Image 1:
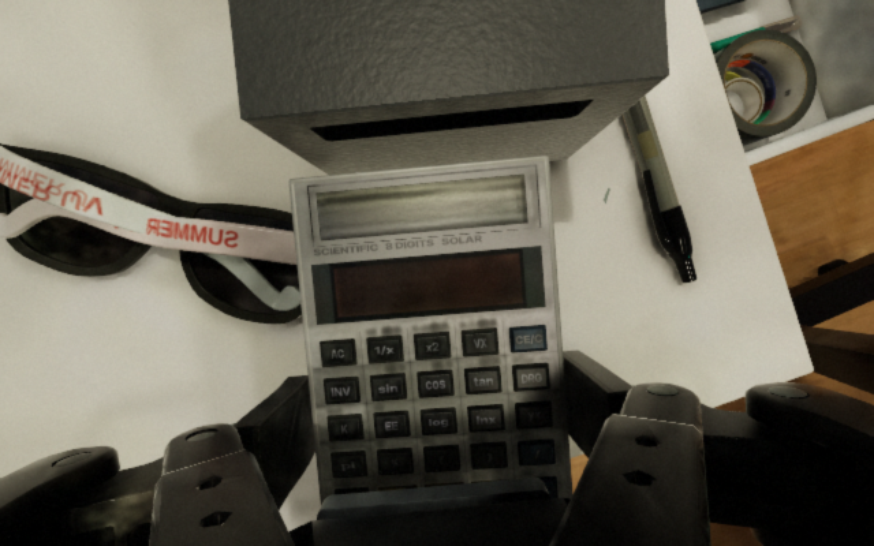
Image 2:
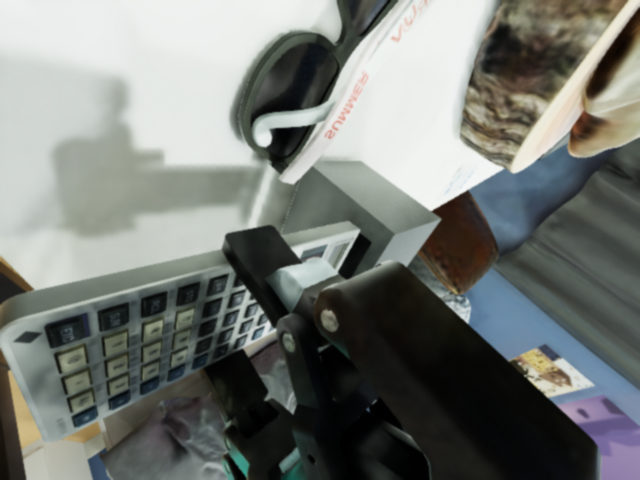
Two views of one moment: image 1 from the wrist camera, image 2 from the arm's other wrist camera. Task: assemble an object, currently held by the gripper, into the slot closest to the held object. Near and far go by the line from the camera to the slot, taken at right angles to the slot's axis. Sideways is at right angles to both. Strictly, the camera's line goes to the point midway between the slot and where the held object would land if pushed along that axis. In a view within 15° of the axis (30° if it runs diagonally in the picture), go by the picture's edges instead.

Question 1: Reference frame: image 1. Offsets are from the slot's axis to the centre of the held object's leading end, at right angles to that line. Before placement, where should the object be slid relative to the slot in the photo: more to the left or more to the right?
It should be slid more to the right.

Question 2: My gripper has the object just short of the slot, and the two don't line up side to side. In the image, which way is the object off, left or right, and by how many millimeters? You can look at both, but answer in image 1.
Left, 10 mm

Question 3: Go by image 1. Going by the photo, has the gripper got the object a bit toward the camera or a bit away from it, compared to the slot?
A bit away from the camera, 3 mm.
